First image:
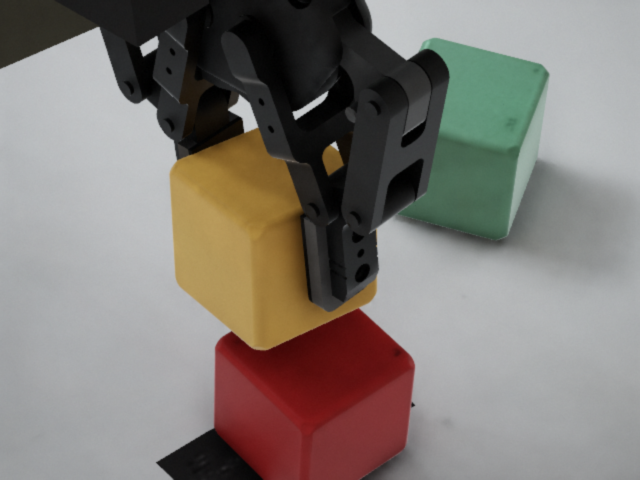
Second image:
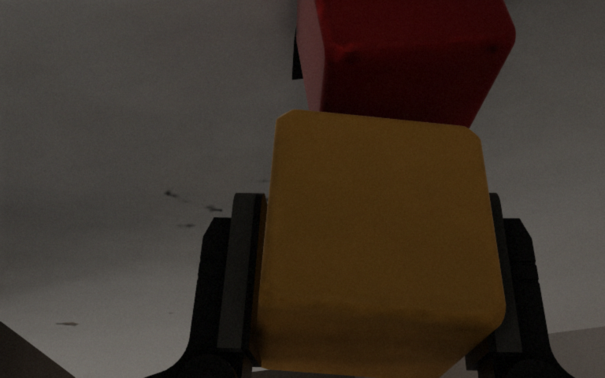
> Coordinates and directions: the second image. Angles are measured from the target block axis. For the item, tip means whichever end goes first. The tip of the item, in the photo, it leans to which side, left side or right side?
right
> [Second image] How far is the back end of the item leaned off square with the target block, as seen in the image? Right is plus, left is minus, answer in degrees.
-9°
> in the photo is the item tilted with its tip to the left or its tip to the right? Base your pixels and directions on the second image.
right
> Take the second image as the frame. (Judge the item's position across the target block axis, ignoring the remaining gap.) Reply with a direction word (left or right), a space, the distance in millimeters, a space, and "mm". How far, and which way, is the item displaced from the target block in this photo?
left 16 mm
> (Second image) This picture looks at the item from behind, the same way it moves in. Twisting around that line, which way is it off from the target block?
Clockwise.
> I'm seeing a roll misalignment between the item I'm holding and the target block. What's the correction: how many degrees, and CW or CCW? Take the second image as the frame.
4° CCW
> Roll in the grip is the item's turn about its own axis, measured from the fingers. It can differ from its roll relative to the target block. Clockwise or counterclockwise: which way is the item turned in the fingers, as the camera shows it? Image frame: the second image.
clockwise
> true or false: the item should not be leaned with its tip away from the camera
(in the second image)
true
